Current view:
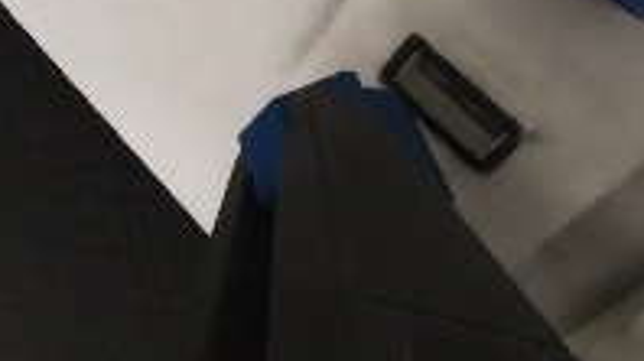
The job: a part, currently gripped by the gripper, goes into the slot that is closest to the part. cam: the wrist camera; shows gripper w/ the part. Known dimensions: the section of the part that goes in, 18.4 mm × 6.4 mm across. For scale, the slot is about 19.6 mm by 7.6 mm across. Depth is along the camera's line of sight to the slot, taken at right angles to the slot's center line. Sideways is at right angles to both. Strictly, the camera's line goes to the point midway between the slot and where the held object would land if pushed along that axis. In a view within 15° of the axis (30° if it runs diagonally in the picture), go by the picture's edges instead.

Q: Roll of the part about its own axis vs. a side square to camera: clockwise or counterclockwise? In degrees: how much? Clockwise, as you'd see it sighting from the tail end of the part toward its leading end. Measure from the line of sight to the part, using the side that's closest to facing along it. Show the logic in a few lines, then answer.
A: Across its leading end, its midline runs from (387, 102) to (440, 213)
Square to the camera, that would run from (412, 91) to (413, 220)
So it's rolled about 32° counterclockwise
Answer: counterclockwise, 32°
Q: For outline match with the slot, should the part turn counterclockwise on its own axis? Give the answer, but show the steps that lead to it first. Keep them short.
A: Across its leading end, its midline runs from (387, 102) to (440, 213)
Matched to the slot, that would run from (384, 106) to (444, 209)
So it's rolled about 6° clockwise
Answer: yes
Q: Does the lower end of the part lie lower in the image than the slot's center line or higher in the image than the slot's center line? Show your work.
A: Leading end at (412, 155), slot at (447, 105)
Gap along the axis ≈ 15.6 mm
Pushed straight in, it lands at (453, 116)
Its miss has a component of 11.7 px down in the image
Scale that way ≈ 6.37 px/mm
Offset = 11.7 / 6.37 = 1.8 mm
Answer: lower
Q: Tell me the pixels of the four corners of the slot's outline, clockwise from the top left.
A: (415, 48), (509, 134), (479, 163), (390, 79)
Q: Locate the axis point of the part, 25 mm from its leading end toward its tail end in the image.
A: (276, 151)
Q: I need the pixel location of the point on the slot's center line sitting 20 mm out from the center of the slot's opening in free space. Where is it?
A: (393, 155)
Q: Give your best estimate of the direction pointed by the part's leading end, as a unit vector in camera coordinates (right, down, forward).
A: [0.78, 0.12, 0.61]
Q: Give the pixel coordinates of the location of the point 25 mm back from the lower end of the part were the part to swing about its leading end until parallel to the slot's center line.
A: (323, 240)
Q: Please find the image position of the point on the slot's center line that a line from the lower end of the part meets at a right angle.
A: (406, 143)
